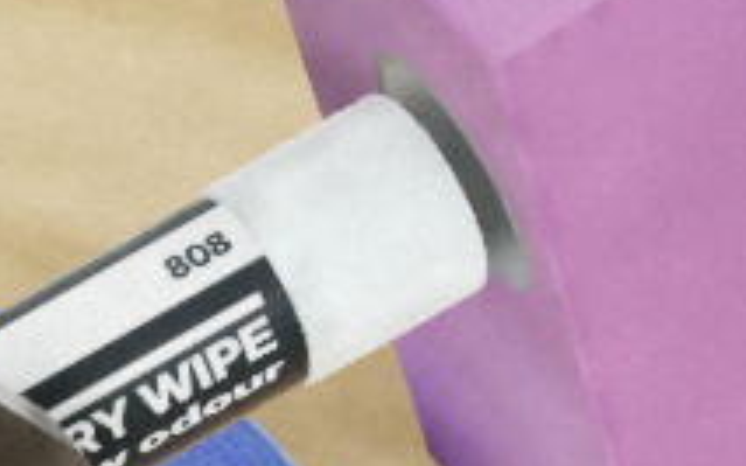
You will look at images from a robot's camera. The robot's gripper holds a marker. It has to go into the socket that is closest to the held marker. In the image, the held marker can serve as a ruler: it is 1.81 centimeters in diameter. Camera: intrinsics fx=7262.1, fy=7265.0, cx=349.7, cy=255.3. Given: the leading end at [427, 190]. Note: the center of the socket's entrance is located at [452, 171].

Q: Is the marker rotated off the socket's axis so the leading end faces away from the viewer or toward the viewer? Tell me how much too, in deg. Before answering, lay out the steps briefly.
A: Leading end at [427, 190]
30 mm back along its center line: [116, 367]
If it were straight, that would be at [118, 382]
The difference has a component of 4.7 px toward the viewer
At about 2.19 px/mm, that's 4.7 / 2.19 = 2.1 mm
Its rear end leans asin(2.1 / 30) = 4° that way, so its leading end points away from the viewer
Final answer: 4° away
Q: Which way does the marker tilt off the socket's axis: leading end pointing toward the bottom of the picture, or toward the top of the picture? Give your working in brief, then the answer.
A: Leading end at [427, 190]
30 mm back along its center line: [116, 367]
If it were straight, that would be at [118, 382]
The difference has a component of 13.4 px toward the top of the picture
At about 12.45 px/mm, that's 13.4 / 12.45 = 1.1 mm
Its rear end leans asin(1.1 / 30) = 2° that way, so its leading end points toward the bottom of the picture
Final answer: Down
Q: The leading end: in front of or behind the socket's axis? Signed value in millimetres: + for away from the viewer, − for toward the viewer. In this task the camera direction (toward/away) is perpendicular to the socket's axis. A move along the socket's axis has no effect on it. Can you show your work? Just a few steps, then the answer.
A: Leading end at [427, 190], socket at [452, 171]
Gap along the axis ≈ 2.6 mm
Pushed straight in, it lands at [453, 173]
Its miss has a component of 0.5 px away from the viewer
Scale that way ≈ 2.81 px/mm
Offset = 0.5 / 2.81 = 0.2 mm
Final answer: 0.2
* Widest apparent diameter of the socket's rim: 244 px
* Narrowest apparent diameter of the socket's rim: 56 px
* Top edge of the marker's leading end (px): [371, 93]
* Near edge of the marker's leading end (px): [455, 173]
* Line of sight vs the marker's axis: 73°
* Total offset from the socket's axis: 0.3 mm
